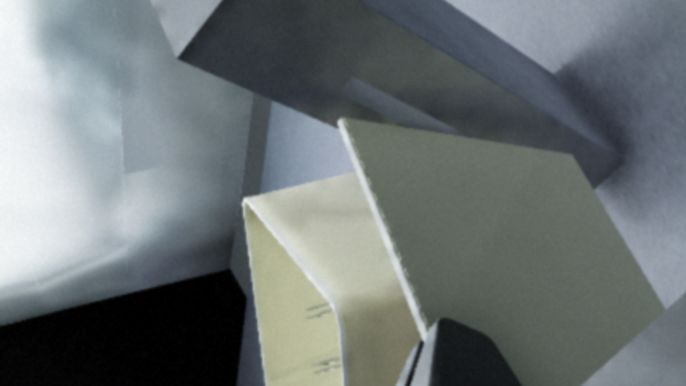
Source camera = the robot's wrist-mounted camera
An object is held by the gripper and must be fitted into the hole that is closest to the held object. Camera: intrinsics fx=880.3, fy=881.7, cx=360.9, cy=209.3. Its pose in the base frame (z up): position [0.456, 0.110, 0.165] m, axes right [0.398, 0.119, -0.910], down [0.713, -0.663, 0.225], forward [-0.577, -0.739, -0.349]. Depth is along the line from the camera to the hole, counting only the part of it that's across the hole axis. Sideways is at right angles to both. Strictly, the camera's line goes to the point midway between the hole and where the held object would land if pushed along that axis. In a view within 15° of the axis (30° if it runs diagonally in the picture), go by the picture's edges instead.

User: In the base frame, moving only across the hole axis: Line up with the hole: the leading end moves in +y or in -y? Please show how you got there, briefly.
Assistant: Move right ≈ -3.4 mm, along [0.00, 0.57, -0.82]
Move away from the camera ≈ 4.7 mm, along [0.00, -0.82, -0.57]
y: -3.4 × 0.57 + 4.7 × -0.82 = -5.8 mm
Answer: -y

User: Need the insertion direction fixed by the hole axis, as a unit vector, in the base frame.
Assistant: [-1.00, 0.00, 0.00]

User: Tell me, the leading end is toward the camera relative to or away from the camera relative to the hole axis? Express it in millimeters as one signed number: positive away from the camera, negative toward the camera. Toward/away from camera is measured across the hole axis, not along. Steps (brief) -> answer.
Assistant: Leading end at [463, 139], hole at [441, 131]
Gap along the axis ≈ 9.0 mm
Pushed straight in, it lands at [446, 114]
Its miss has a component of 11.9 px toward the camera
Scale that way ≈ 2.53 px/mm
Offset = 11.9 / 2.53 = 4.7 mm
Answer: -4.7

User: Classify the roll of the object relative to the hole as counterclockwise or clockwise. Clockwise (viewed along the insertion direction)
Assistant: Counterclockwise

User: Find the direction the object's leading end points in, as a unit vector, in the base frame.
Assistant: [-0.99, 0.03, -0.11]

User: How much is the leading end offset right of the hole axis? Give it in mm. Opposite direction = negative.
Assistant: 3.4

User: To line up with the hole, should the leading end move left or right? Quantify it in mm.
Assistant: 3.4 mm left
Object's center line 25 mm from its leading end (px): [505, 222]
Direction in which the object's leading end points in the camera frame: [-0.29, -0.75, 0.59]
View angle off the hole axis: 53 degrees
